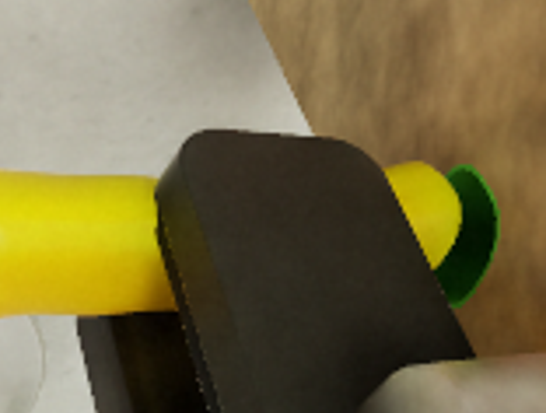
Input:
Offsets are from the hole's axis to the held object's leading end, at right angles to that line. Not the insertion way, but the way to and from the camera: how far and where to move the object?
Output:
3.5 mm closer to the camera
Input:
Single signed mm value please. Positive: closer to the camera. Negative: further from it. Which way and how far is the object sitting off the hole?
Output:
-3.5
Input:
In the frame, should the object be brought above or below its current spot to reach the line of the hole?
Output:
Below
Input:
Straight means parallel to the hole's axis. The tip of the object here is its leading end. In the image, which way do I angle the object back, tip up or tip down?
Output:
Tip down
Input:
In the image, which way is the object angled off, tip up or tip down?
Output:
Tip up
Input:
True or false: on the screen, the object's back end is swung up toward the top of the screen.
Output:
False
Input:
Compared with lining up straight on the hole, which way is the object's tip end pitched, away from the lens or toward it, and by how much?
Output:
Away from the lens, 11°
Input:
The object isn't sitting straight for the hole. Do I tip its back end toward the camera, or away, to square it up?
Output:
Away
